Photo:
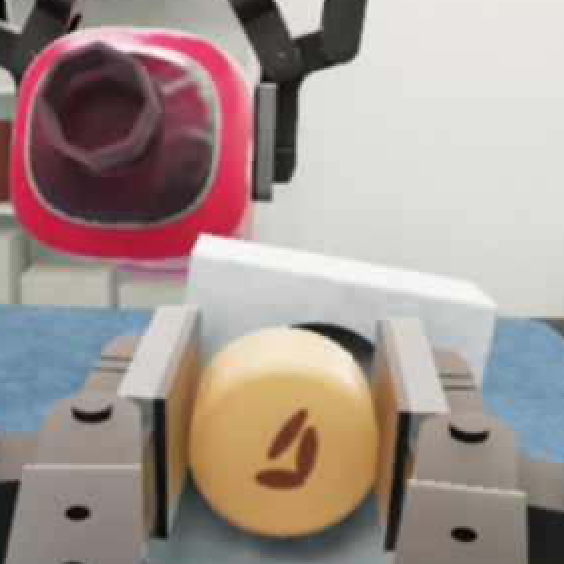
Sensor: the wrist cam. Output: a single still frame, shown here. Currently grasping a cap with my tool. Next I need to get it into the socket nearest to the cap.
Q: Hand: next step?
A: Tilt the cap's rear end 5 degrees nearer to the camera, pivoting on its leading end. Shift the cap 5.4 mm to the right and 2.5 mm further from the camera. Then slide it straight in.

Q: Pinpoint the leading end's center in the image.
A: x=283, y=410

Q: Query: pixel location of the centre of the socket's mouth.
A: x=314, y=409

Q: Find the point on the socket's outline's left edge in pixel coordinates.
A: x=224, y=418

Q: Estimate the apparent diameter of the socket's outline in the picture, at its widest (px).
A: 179

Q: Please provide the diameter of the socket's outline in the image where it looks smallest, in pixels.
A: 168

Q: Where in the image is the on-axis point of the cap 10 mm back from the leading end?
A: x=283, y=435

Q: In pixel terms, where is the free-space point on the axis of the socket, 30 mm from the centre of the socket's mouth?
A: x=323, y=472

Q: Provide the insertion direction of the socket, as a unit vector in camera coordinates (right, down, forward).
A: [-0.02, -0.17, 0.99]

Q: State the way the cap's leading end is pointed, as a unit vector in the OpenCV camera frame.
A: [-0.02, -0.26, 0.97]

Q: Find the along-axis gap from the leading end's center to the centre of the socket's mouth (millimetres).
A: 6.4

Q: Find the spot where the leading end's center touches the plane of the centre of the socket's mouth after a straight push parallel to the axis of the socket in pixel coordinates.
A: x=282, y=399

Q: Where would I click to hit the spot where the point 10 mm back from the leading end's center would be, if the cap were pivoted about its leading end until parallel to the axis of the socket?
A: x=284, y=430
